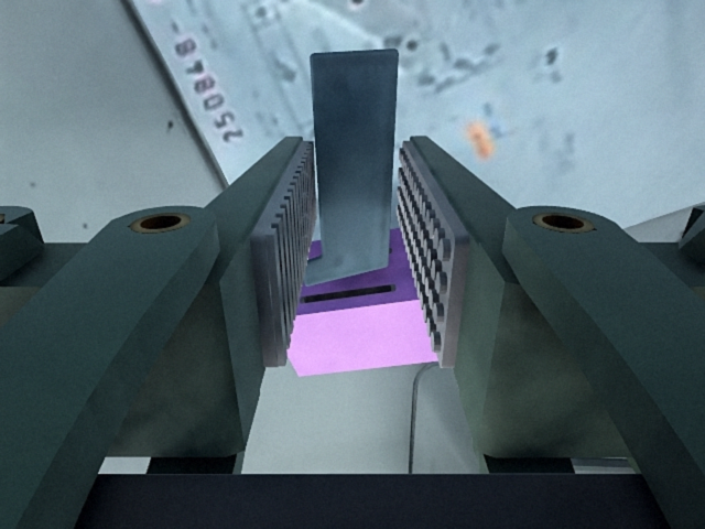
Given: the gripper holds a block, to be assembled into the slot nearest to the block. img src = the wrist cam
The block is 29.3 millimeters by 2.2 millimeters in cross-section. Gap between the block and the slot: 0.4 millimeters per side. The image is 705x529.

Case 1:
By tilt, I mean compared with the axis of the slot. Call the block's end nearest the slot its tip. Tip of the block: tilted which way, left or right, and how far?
15.6° to the left
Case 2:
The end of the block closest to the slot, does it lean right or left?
It leans left.
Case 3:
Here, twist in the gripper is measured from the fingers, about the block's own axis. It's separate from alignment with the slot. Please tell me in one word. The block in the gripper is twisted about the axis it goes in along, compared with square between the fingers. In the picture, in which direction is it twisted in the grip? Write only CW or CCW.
CCW
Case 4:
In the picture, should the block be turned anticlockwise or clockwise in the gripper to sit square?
clockwise
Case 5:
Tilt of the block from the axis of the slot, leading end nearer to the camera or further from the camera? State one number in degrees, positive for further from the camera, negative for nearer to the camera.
-10.2
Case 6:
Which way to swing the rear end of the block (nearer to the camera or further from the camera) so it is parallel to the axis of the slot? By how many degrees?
10.2 degrees nearer
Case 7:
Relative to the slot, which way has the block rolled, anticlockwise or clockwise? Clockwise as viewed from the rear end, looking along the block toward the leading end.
Anticlockwise
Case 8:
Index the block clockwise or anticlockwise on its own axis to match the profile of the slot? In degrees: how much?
24.6 degrees clockwise
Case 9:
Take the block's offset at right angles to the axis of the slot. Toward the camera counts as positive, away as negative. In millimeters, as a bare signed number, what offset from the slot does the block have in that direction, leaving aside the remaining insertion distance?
2.3
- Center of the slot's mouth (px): (347, 293)
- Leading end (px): (347, 276)
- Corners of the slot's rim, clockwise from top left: (304, 296), (391, 284), (391, 291), (304, 303)
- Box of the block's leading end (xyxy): [303, 265, 387, 287]
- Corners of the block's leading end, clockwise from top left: (303, 283), (384, 265), (387, 269), (306, 287)
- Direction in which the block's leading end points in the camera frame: [-0.03, 0.84, 0.55]
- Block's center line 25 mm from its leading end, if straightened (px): (328, 216)
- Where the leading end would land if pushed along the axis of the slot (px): (353, 297)
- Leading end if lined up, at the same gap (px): (340, 272)
